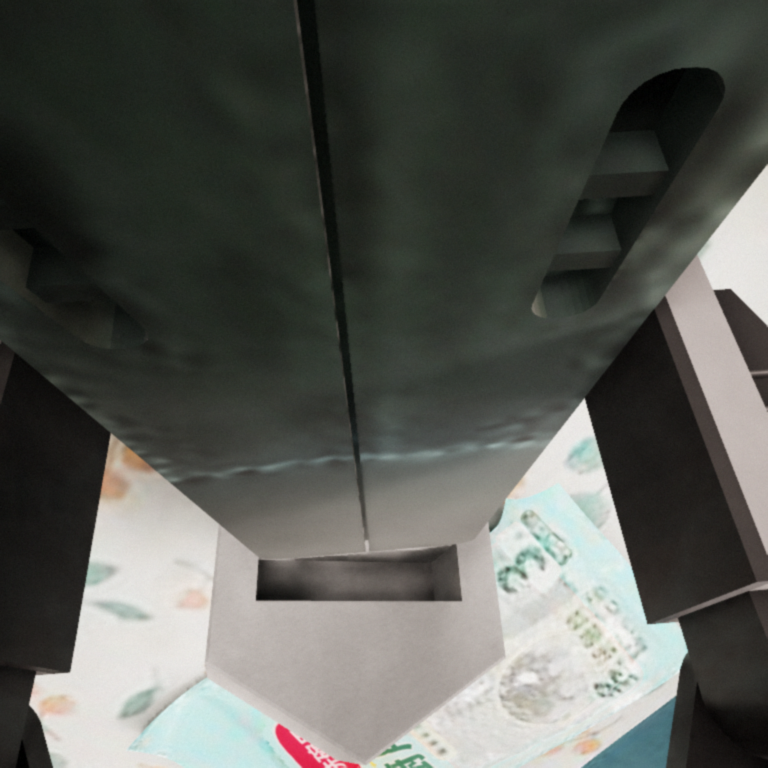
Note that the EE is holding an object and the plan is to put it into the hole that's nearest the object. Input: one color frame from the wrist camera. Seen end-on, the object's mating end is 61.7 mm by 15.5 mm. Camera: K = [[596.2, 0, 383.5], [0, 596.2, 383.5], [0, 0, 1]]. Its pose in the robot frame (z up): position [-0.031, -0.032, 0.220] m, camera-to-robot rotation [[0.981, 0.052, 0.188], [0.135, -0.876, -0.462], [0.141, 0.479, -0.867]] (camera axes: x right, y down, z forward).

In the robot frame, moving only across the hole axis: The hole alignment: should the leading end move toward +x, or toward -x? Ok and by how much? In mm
+x, 2.2 mm
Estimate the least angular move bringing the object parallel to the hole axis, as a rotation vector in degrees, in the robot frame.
[-5, 7, -11]
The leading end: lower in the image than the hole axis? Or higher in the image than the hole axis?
higher
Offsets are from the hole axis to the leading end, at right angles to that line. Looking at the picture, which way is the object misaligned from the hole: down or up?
Up
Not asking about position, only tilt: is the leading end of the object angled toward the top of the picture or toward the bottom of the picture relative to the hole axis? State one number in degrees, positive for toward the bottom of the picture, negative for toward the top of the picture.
-6
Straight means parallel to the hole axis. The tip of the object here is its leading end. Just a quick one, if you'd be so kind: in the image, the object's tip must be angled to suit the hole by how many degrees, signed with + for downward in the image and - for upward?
+6°
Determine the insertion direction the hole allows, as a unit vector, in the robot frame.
[-0.04, -0.85, -0.52]
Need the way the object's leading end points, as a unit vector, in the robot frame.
[0.19, -0.79, -0.59]
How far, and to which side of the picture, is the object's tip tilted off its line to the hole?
13° to the right
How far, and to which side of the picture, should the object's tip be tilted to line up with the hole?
13° to the left
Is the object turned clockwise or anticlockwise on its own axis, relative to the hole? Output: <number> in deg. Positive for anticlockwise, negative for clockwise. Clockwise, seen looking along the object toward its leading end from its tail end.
+3
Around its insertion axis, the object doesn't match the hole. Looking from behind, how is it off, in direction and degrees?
Counter-clockwise by 3°
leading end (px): [365, 525]
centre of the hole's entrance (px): [362, 569]
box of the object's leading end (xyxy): [271, 492, 462, 559]
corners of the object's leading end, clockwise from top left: [271, 507], [455, 492], [462, 543], [271, 559]
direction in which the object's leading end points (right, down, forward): [-0.01, 0.42, 0.91]
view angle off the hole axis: 17°
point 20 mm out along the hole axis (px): [376, 553]
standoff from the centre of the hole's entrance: 17.4 mm
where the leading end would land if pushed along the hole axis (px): [354, 541]
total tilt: 14°
